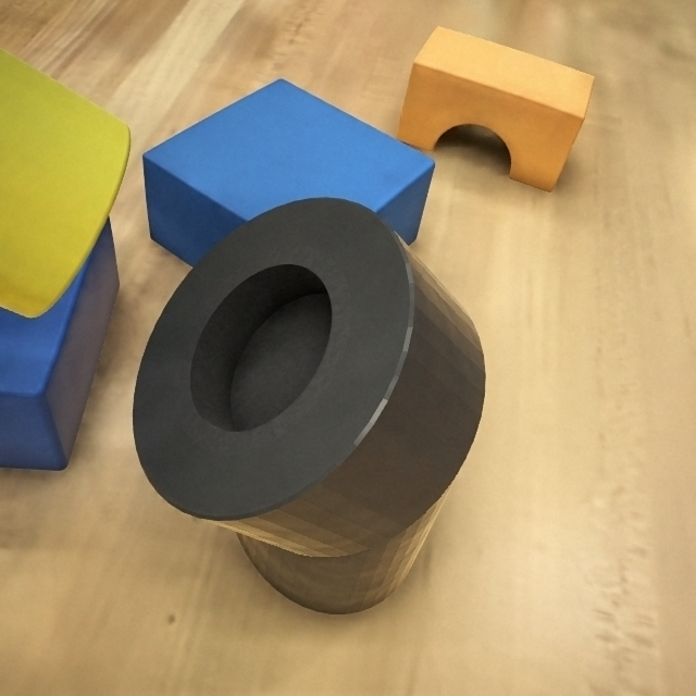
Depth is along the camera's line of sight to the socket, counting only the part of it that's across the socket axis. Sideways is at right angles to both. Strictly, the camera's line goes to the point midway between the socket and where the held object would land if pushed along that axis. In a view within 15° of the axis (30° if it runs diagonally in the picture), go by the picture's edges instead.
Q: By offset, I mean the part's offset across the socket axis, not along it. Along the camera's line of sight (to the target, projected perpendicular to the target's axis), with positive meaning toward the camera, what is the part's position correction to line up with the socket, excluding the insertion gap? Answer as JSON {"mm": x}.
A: {"mm": 7.4}

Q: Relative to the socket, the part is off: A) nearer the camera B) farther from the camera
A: B

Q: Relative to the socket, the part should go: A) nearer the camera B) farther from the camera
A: A

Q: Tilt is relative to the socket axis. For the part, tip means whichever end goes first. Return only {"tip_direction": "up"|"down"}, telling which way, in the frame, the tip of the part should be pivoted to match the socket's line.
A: {"tip_direction": "down"}

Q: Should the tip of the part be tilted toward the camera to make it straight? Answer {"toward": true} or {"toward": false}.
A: {"toward": false}

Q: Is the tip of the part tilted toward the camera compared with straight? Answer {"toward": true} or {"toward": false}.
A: {"toward": true}
